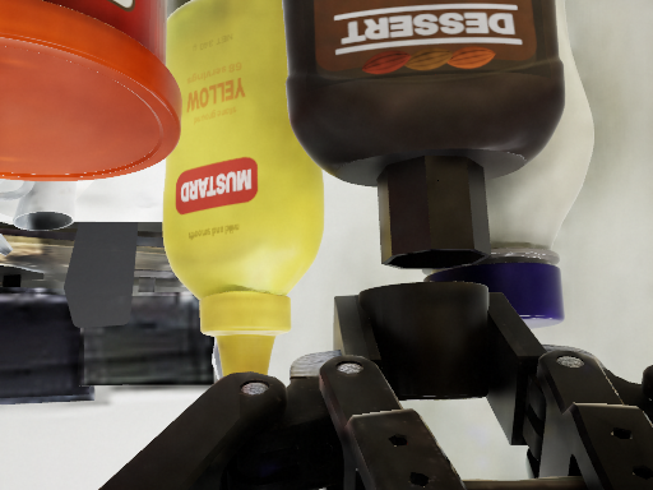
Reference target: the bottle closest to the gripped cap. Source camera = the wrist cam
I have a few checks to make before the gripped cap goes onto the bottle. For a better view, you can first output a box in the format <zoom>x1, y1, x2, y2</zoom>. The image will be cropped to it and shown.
<zoom>300, 180, 550, 430</zoom>
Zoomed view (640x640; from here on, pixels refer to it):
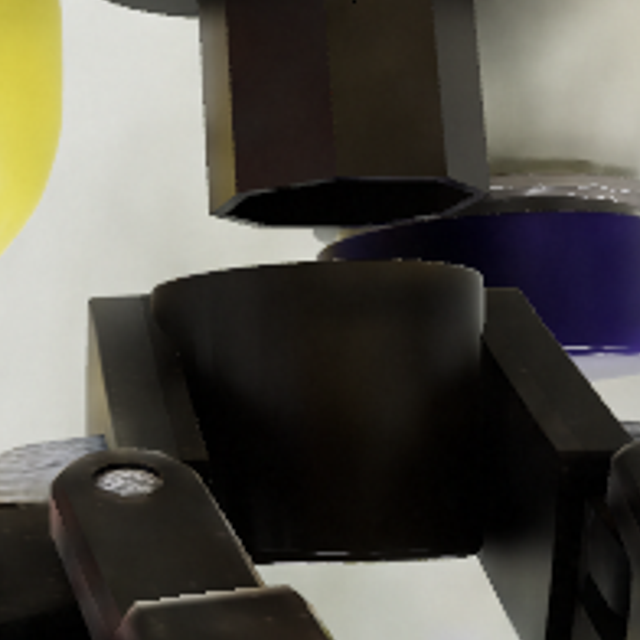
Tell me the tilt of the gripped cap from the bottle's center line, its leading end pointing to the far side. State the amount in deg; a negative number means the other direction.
-1
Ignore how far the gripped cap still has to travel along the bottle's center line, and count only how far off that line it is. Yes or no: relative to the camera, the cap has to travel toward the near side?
Yes
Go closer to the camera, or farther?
Closer.
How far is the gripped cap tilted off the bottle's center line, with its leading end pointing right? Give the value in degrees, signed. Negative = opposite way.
0
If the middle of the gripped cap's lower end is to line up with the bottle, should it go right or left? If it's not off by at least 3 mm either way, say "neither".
Right
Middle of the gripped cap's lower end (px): (314, 284)
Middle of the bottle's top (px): (348, 204)
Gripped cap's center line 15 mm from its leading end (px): (323, 439)
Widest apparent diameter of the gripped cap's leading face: 332 px
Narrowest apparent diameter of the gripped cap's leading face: 44 px
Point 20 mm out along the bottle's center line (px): (363, 416)
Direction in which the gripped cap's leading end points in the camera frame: [-0.03, -0.98, 0.21]
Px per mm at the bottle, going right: 10.7
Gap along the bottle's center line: 7 mm
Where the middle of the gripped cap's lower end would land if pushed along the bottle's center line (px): (309, 217)
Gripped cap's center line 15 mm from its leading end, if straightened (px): (324, 439)
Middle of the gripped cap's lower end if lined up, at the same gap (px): (353, 273)
